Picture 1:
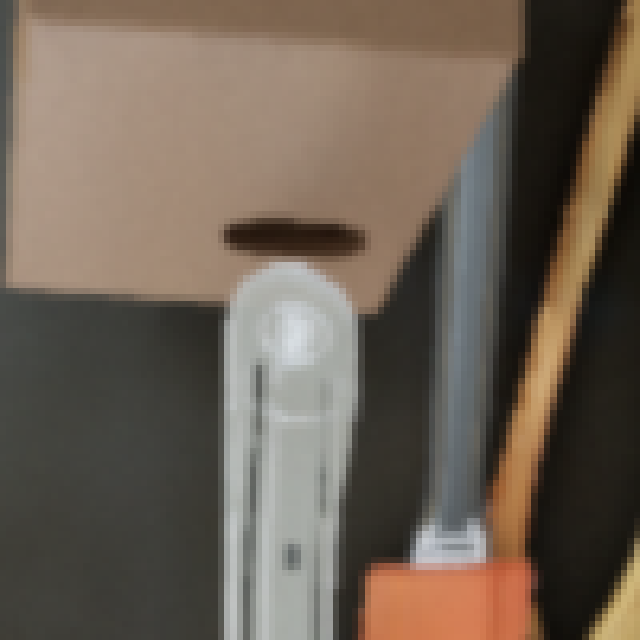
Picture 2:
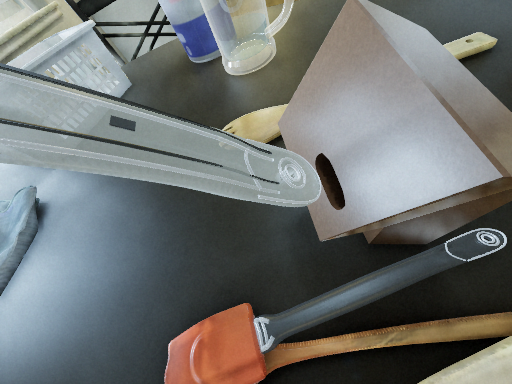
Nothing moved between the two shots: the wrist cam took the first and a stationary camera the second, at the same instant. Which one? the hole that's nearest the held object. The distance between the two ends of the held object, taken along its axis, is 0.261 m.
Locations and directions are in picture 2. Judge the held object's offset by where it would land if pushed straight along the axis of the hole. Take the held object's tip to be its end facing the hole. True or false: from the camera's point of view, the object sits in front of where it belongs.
False

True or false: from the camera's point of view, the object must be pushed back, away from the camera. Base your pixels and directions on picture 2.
False

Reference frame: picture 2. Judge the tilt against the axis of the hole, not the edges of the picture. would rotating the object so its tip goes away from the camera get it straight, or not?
no

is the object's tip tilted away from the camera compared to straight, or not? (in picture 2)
yes

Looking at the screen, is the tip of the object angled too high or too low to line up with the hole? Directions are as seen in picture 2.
Too low
